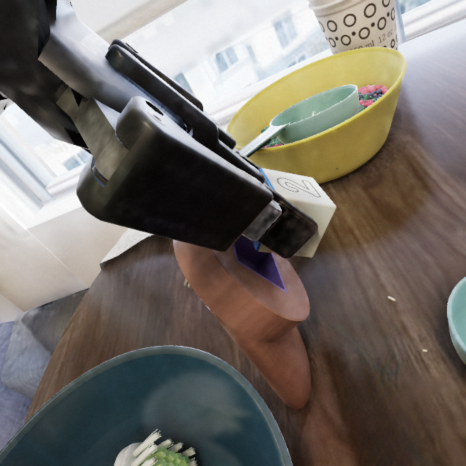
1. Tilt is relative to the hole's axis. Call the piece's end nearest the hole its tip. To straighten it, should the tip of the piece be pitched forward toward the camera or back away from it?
The tip should be pitched forward toward the camera.
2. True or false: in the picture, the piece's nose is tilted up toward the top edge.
False
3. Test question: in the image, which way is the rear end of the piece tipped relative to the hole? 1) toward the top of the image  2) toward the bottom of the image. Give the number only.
1
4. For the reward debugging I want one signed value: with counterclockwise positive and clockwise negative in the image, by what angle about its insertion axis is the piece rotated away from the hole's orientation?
4°
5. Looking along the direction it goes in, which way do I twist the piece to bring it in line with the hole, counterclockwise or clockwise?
Twist it 4° clockwise.
